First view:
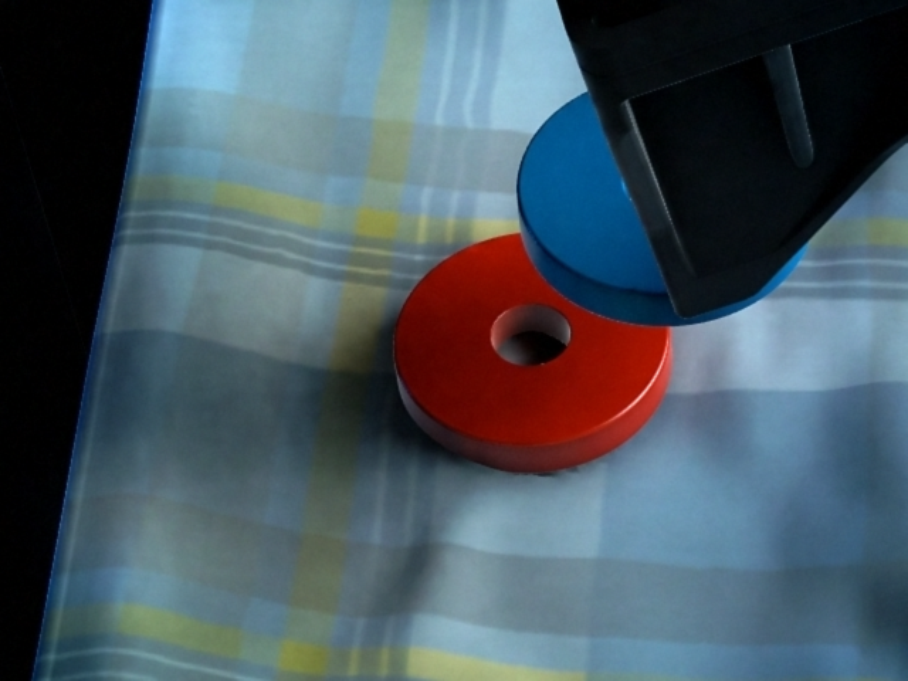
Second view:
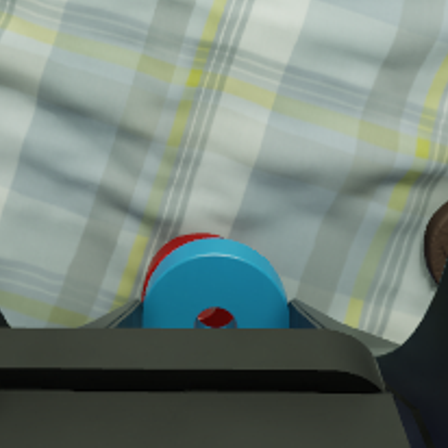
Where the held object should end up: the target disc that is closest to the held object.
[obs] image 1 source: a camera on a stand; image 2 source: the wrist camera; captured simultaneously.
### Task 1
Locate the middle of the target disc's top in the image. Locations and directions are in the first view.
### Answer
(530, 334)
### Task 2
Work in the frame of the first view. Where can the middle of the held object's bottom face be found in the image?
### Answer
(666, 214)
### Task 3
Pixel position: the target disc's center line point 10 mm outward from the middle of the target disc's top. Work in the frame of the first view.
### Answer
(526, 294)
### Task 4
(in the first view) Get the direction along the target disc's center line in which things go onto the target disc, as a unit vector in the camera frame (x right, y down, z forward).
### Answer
[0.09, 0.63, 0.77]
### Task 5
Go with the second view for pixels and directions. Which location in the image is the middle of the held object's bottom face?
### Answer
(215, 307)
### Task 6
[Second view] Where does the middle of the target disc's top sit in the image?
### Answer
(200, 302)
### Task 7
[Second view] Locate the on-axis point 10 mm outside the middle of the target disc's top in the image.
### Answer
(198, 324)
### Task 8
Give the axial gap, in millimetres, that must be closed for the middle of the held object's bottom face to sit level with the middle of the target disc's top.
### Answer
29.4 mm
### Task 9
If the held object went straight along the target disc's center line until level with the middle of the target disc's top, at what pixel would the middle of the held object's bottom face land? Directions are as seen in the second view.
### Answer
(216, 245)
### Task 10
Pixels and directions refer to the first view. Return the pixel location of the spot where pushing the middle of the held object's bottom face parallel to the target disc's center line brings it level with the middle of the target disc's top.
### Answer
(673, 335)
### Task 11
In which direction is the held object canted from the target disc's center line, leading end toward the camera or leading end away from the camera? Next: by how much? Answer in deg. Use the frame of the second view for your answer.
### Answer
away, 1 deg
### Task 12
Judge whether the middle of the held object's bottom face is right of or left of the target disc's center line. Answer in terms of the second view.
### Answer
right
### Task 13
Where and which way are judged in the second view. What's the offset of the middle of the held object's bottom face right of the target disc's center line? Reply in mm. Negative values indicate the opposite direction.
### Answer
+5.3
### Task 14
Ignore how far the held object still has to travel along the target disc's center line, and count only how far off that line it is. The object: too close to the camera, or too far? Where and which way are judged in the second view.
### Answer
Too close
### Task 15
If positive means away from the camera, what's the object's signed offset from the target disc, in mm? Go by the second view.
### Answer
-22.4 mm
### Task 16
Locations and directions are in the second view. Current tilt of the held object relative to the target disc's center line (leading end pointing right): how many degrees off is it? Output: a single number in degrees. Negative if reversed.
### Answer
-1
